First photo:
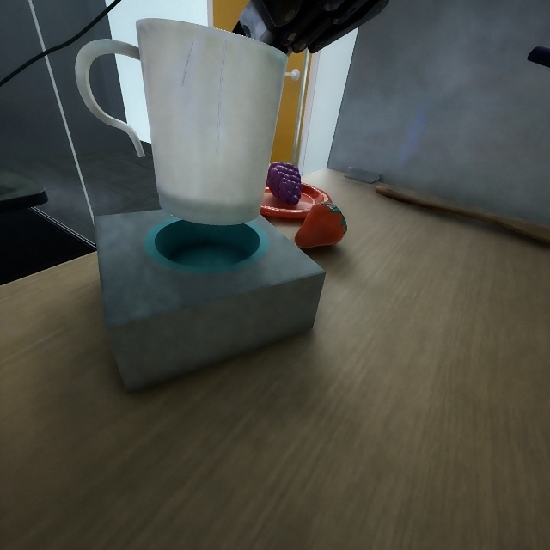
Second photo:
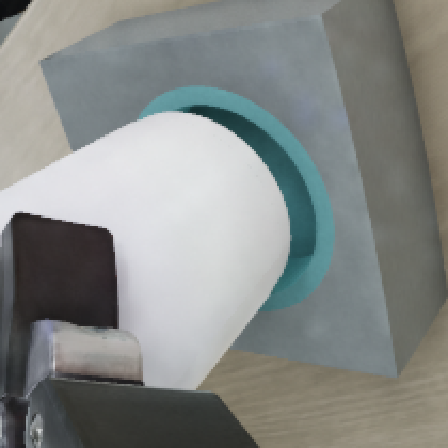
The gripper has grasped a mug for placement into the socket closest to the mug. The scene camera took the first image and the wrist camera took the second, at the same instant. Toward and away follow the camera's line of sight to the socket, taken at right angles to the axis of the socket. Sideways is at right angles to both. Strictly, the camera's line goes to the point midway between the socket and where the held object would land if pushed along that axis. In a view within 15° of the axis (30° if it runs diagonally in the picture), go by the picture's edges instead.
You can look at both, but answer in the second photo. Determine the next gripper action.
Tilt the mug's rear end 5.0 degrees further from the camera, pivoting on its leading end. Move the mug 3.8 mm toward the bottom of the picture and 8.0 mm further from the camera. Then slide it straight in.
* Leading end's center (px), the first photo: (211, 205)
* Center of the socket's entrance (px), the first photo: (209, 238)
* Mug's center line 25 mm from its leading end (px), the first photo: (213, 165)
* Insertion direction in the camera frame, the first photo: [-0.10, 0.82, 0.57]
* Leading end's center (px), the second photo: (194, 213)
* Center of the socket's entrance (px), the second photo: (223, 205)
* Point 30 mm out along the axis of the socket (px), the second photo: (167, 253)
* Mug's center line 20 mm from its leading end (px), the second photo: (157, 246)
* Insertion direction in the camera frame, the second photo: [0.68, -0.45, 0.58]
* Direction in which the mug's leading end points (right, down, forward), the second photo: [0.63, -0.43, 0.65]
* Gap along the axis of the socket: 19.0 mm
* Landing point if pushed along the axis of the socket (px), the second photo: (229, 184)
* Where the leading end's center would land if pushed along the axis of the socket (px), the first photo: (212, 232)
